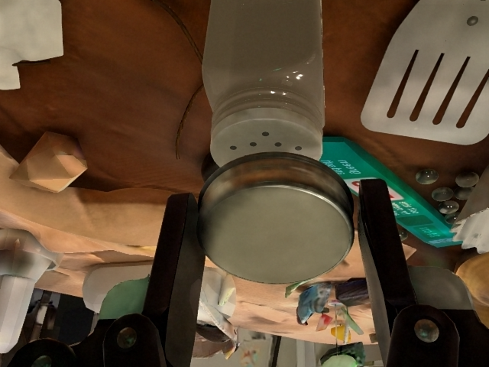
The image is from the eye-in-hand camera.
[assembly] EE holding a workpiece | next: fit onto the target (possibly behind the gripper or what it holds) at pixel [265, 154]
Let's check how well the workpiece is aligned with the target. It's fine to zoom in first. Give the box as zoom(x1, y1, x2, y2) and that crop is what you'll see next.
zoom(120, 0, 420, 300)
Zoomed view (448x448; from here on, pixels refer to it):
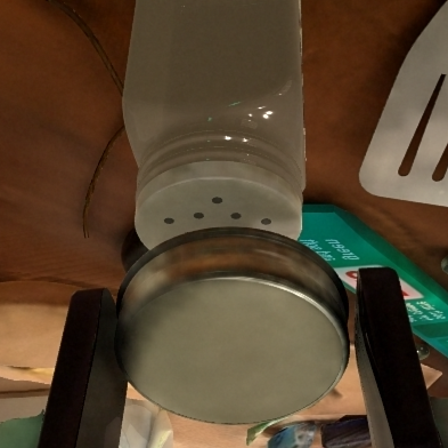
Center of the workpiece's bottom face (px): (231, 314)
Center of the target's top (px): (217, 231)
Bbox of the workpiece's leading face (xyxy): [117, 224, 348, 385]
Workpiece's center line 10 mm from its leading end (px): (230, 354)
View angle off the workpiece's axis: 47°
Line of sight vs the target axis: 57°
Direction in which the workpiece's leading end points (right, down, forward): [0.06, -0.68, 0.73]
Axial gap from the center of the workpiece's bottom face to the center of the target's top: 28.0 mm
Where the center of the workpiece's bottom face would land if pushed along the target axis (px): (232, 197)
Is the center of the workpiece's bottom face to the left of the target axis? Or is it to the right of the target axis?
Right
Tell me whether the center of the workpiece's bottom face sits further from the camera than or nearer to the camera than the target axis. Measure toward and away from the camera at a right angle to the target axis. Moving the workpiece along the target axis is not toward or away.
Nearer
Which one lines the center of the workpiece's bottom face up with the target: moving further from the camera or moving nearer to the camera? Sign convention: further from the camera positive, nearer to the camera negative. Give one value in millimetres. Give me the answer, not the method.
13.5
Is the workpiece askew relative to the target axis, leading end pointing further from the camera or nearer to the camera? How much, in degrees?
Further, 17°
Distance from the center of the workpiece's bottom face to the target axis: 13.8 mm
